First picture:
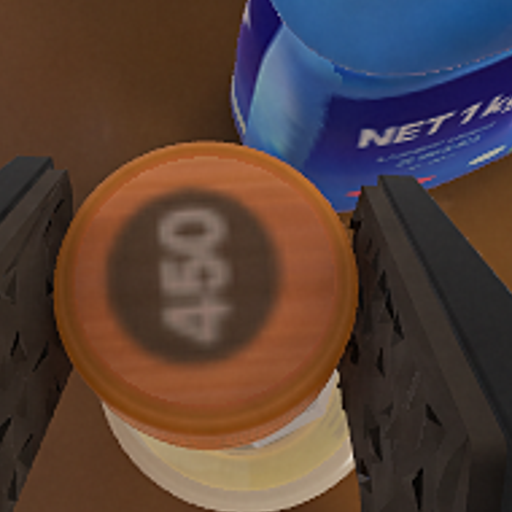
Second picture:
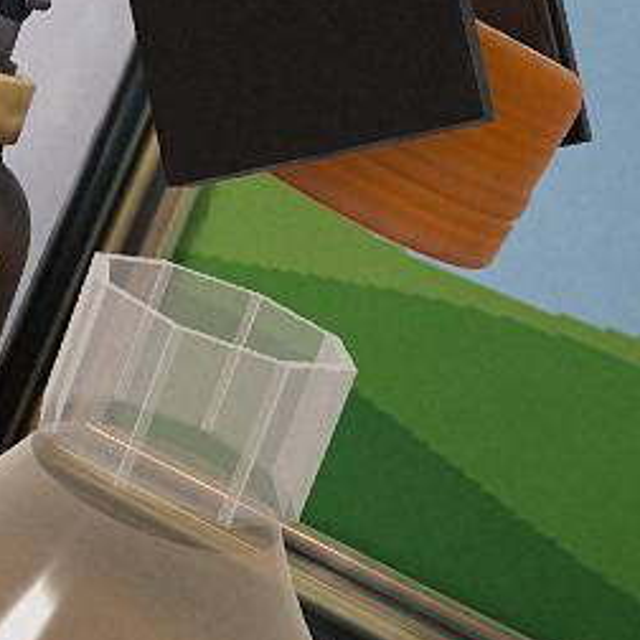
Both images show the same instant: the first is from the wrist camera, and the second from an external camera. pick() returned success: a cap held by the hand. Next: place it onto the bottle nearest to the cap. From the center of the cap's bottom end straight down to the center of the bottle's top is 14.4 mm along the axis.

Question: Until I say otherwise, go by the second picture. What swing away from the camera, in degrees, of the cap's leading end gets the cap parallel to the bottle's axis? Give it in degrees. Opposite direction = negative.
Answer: -3

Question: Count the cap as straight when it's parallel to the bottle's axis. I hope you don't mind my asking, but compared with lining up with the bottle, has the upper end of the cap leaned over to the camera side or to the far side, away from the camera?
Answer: Camera side

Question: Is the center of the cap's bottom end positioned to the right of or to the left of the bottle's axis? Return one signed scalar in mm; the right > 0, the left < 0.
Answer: +5

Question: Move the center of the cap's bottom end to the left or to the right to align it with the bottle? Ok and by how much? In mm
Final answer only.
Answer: Left, 5 mm
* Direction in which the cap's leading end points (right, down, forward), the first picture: [0.00, 0.31, 0.95]
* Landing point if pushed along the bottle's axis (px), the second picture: (278, 321)

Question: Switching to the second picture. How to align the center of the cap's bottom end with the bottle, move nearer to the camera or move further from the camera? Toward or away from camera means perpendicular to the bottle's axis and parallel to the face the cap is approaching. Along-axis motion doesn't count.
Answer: Nearer

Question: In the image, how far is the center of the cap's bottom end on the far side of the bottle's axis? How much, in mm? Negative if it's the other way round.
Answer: +4
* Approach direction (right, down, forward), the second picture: [-0.33, 0.93, 0.14]
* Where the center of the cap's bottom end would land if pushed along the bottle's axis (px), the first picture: (213, 324)
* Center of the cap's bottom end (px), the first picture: (210, 317)

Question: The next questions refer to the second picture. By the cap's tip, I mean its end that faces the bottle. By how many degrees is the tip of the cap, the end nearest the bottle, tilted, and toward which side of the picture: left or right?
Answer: 9° to the left

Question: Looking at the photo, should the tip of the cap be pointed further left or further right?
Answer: It should be pointed further right.
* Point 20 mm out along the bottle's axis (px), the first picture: (256, 347)
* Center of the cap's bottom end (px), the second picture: (333, 179)
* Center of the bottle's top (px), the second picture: (221, 309)
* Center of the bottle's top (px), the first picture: (252, 351)
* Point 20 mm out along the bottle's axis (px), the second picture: (298, 105)
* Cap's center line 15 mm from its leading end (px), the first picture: (206, 284)

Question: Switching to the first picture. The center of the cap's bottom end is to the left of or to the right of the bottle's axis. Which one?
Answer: Left

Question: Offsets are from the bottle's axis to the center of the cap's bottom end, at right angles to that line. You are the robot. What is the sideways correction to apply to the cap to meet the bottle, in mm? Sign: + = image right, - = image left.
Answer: +5 mm
